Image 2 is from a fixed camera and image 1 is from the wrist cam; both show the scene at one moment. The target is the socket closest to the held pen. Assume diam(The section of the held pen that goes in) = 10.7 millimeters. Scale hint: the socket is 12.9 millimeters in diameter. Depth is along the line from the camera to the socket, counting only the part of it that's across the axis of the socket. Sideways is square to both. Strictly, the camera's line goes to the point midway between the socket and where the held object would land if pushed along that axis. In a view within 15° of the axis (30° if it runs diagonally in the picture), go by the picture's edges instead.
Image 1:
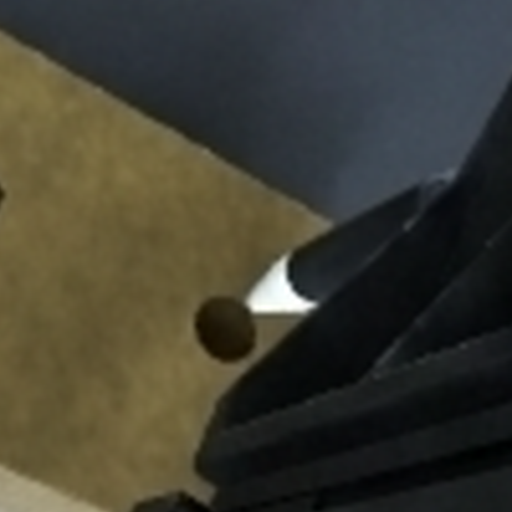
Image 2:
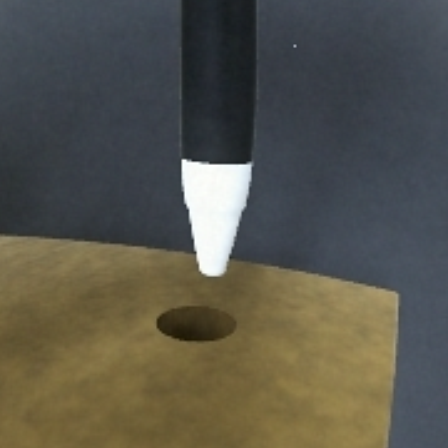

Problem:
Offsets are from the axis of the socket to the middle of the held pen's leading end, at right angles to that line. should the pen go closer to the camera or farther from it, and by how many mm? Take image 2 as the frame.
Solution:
closer to the camera, 3.4 mm

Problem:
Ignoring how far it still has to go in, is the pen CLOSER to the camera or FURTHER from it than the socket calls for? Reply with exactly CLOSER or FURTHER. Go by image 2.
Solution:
FURTHER

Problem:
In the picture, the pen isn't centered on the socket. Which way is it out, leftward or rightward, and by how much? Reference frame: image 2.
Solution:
Rightward, 2.3 mm

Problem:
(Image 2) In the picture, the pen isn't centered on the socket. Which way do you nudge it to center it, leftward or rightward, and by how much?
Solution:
Leftward, 2.3 mm

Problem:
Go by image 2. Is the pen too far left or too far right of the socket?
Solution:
right
